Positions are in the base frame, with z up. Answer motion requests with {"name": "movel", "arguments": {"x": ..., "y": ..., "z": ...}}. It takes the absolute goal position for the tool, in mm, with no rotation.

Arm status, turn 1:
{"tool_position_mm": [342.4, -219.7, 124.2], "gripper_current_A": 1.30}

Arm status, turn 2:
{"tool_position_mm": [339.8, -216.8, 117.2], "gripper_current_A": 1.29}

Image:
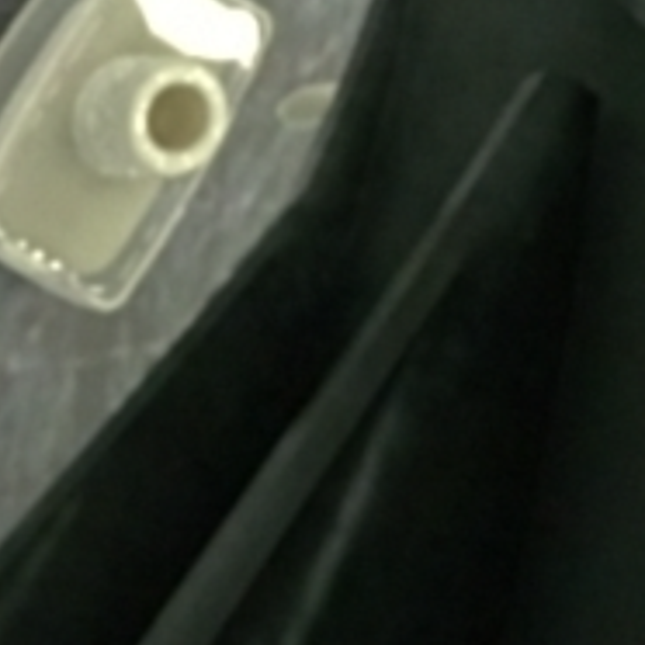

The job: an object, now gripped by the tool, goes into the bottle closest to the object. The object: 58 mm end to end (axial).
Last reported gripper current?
1.29 A
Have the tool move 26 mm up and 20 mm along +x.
{"name": "movel", "arguments": {"x": 359.8, "y": -216.8, "z": 143.2}}
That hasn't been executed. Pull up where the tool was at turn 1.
[342.4, -219.7, 124.2]
